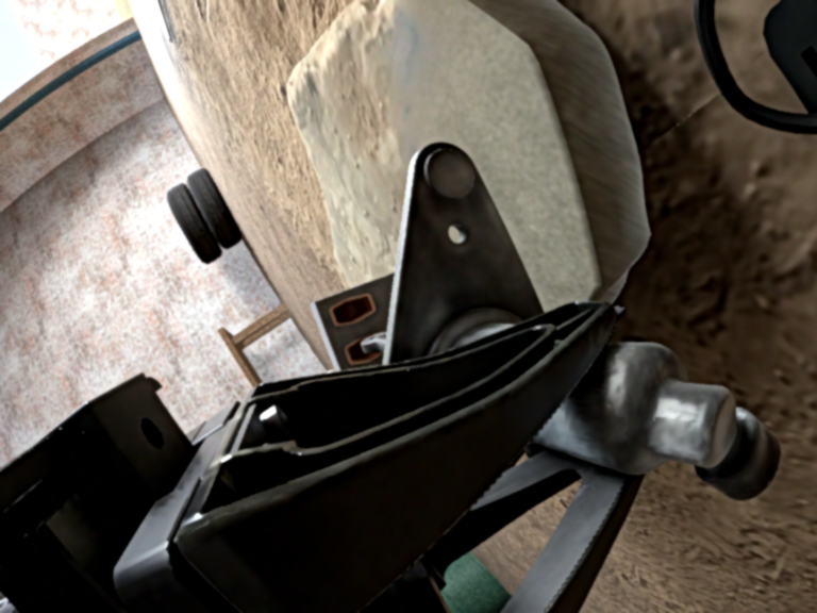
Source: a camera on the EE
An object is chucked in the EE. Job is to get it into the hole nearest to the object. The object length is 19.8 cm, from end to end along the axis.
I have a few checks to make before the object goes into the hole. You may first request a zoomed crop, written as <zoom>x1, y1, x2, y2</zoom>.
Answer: <zoom>330, 280, 440, 390</zoom>
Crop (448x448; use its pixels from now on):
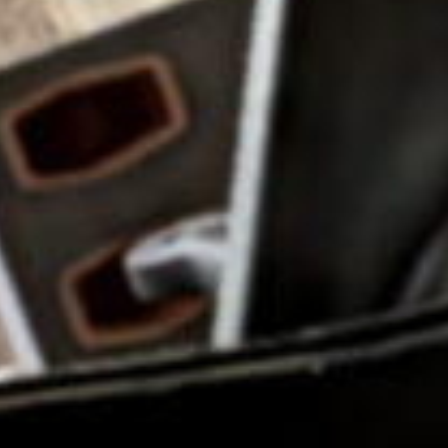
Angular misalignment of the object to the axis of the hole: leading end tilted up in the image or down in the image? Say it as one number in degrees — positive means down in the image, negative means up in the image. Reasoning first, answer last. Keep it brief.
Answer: Leading end at (175, 249)
50 mm back along its center line: (313, 272)
If it were straight, that would be at (287, 262)
The difference has a component of 10.4 px down in the image
At about 9.19 px/mm, that's 10.4 / 9.19 = 1.1 mm
Its rear end leans asin(1.1 / 50) = 1° that way, so its leading end points up in the image
=> -1
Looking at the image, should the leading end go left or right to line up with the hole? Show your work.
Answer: Leading end at (175, 249), hole at (153, 281)
Gap along the axis ≈ 22.1 mm
Pushed straight in, it lands at (139, 245)
Its miss has a component of 13.1 px left
Scale that way ≈ 6.41 px/mm
Offset = 13.1 / 6.41 = 2.0 mm
=> Right
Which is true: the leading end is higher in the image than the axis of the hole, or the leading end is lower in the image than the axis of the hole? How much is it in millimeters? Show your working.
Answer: Leading end at (175, 249), hole at (153, 281)
Gap along the axis ≈ 22.1 mm
Pushed straight in, it lands at (139, 245)
Its miss has a component of 35.9 px up in the image
Scale that way ≈ 6.65 px/mm
Offset = 35.9 / 6.65 = 5.4 mm
=> Higher, 5.4 mm
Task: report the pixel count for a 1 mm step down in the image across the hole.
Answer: 6.6
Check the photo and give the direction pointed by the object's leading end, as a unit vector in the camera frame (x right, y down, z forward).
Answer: [-0.38, 0.03, 0.92]
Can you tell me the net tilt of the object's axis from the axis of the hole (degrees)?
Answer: 4 deg
